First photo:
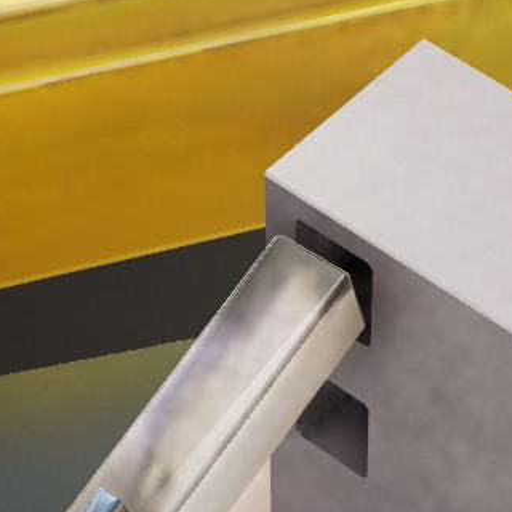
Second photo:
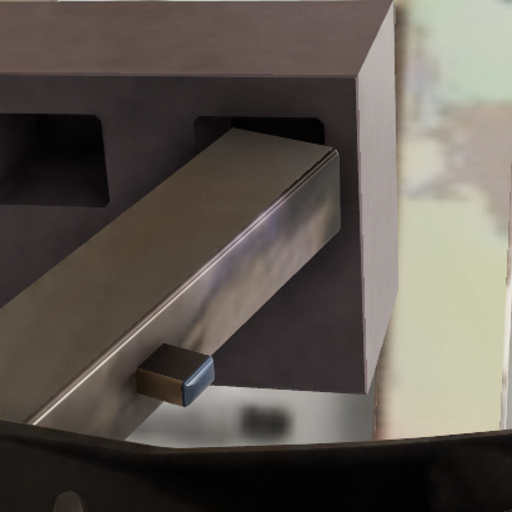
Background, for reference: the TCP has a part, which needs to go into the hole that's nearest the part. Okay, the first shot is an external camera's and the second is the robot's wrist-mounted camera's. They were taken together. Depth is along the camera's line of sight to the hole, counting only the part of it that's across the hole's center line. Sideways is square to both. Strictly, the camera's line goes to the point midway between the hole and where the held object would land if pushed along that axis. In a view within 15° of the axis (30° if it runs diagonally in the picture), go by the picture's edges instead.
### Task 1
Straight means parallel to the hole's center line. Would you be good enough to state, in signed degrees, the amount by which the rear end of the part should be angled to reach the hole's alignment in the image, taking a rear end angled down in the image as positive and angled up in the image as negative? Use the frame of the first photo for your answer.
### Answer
-11°

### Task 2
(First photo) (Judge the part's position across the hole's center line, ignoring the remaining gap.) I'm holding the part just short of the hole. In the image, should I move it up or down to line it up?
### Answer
down

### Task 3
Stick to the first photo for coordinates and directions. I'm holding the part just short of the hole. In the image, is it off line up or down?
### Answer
up

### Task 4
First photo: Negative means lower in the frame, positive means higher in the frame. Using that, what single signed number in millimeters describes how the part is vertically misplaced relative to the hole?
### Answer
+1.9 mm

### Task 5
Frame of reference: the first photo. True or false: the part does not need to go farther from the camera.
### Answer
False

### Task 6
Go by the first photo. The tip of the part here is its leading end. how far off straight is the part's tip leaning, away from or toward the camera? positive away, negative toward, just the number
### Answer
-14°

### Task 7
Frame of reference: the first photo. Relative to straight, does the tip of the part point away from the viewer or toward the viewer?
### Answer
toward
